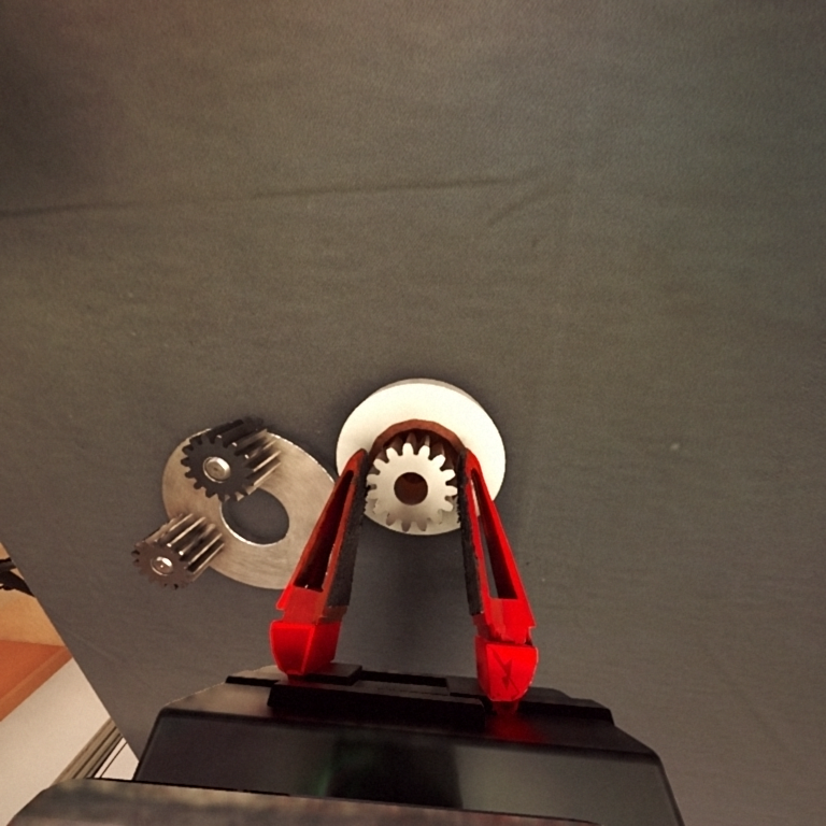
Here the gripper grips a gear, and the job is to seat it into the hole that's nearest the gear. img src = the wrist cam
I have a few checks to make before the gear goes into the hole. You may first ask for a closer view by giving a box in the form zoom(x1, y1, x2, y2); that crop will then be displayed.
zoom(350, 370, 500, 520)
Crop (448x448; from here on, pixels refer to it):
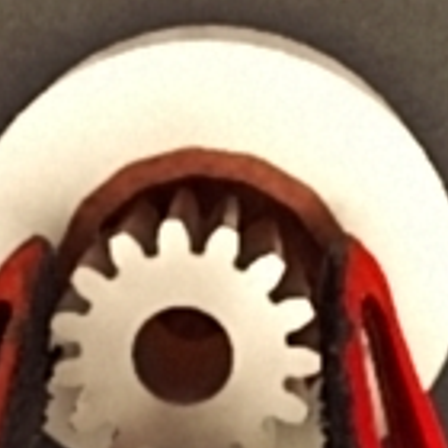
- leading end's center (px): (193, 300)
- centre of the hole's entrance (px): (204, 292)
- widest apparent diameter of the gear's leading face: 226 px
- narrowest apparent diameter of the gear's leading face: 219 px
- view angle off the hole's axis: 29.8°
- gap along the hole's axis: 0.50 cm
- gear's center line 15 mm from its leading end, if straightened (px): (186, 347)
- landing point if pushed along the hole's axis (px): (195, 287)
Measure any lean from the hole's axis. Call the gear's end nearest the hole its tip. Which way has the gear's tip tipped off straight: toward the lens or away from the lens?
Away from the lens, by 11.4°.
